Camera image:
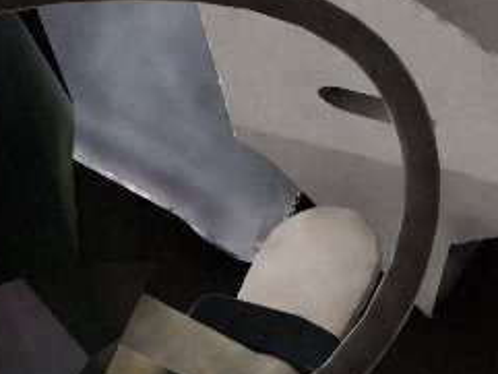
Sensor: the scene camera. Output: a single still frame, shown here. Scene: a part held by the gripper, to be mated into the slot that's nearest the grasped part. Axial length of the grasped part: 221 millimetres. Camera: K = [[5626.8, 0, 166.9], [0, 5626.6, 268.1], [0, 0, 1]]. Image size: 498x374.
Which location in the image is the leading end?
[344, 210]
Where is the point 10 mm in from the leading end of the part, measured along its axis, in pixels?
[320, 259]
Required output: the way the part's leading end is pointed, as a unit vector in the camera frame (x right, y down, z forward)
[0.40, -0.79, 0.45]
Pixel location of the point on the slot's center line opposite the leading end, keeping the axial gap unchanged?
[341, 163]
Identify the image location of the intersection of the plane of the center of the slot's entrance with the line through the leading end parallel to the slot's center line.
[379, 156]
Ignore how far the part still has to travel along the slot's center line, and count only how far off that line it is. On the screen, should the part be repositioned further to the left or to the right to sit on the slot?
It should be repositioned further to the left.
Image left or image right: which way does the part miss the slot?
Image right
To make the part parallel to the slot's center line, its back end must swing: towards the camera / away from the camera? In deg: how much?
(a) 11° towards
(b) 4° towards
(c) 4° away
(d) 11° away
b
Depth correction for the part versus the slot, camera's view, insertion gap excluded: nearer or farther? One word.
nearer
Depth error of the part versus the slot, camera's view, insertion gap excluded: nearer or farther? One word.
farther
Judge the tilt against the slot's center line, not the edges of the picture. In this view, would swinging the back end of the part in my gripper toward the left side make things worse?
No
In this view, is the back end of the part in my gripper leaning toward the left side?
No
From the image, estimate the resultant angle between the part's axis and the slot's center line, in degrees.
7°
